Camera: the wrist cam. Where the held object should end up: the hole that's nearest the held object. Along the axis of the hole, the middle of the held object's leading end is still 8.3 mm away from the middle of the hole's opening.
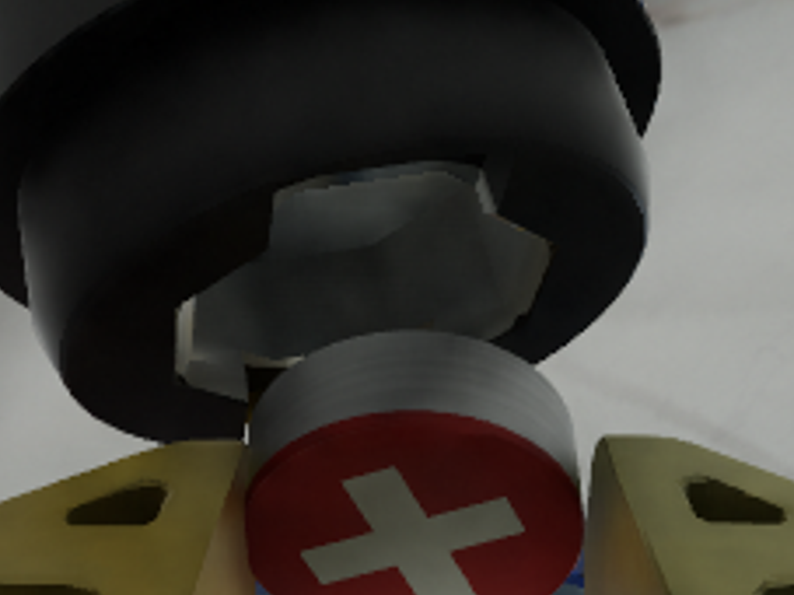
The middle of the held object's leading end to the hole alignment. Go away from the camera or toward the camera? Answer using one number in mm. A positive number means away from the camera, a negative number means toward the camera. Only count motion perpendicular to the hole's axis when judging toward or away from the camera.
-5
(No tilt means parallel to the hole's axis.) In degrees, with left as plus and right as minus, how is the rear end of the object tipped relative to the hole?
+12°
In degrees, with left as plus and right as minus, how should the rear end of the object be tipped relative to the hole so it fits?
-12°
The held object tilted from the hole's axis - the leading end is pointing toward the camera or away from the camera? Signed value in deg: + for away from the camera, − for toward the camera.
20
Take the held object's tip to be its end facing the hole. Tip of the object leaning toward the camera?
No
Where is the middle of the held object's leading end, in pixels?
[411, 442]
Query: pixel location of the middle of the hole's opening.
[367, 303]
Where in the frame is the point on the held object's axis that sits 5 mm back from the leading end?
[411, 503]
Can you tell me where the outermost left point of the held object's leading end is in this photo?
[252, 463]
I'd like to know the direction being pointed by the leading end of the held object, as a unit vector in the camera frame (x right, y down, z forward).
[0.00, -0.57, 0.82]
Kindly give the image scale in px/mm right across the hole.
14.8
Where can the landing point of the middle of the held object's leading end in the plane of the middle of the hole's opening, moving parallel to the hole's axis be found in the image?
[381, 334]
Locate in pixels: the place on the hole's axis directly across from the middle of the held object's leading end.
[397, 414]
